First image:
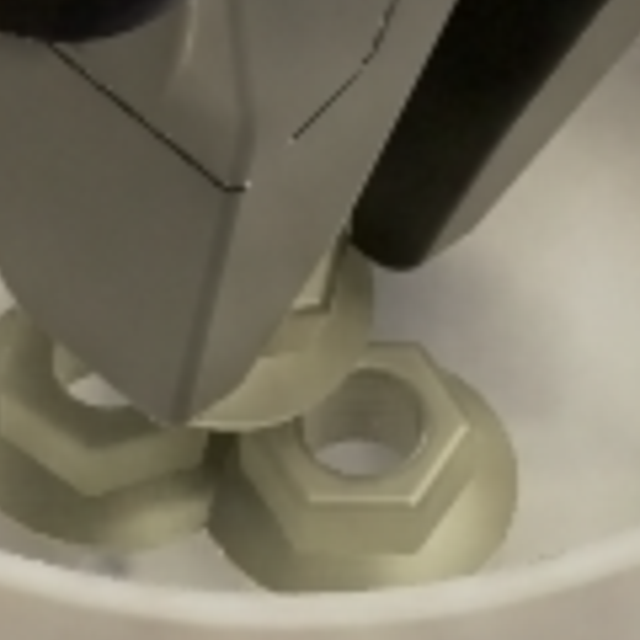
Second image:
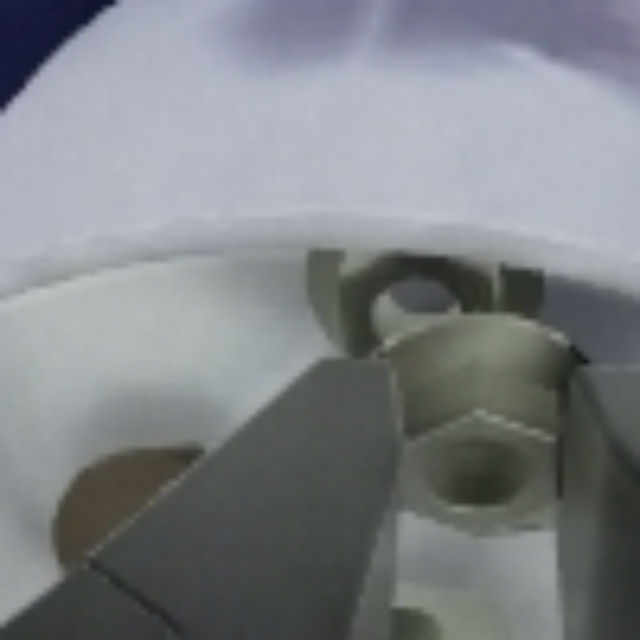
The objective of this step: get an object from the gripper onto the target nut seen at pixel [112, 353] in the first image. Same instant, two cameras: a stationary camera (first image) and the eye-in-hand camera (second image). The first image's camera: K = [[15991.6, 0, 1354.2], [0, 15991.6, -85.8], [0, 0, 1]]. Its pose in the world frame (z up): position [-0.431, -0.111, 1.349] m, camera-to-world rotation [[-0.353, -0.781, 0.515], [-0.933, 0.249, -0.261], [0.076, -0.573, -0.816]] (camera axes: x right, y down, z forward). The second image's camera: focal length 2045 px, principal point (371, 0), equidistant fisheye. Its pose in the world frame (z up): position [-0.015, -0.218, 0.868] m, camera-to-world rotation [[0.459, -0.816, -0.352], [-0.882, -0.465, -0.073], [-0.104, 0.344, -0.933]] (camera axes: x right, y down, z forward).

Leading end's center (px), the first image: (213, 288)
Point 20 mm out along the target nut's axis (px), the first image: (117, 93)
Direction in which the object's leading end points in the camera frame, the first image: [-0.31, 0.49, 0.82]
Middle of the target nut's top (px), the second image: (418, 321)
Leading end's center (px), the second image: (473, 405)
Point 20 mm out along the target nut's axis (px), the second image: (384, 523)
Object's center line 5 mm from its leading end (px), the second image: (477, 470)
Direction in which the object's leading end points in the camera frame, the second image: [0.00, -0.55, 0.84]
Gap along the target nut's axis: 4 mm
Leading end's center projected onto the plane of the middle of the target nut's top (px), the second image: (478, 366)
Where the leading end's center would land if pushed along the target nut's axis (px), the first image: (212, 343)

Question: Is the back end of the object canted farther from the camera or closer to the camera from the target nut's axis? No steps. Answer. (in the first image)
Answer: Closer

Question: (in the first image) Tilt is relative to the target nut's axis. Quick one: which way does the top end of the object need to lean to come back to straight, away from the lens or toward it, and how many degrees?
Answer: Away from the lens, 5°

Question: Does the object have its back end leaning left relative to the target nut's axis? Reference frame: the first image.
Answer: No

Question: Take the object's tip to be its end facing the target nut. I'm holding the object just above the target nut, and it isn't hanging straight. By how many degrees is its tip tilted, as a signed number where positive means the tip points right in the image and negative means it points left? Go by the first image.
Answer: -13°

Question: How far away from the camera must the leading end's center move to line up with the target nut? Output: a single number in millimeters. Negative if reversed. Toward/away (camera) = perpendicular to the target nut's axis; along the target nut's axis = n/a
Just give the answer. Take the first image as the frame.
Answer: -1

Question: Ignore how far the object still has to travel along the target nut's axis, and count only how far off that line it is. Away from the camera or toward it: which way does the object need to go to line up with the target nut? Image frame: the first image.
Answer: toward
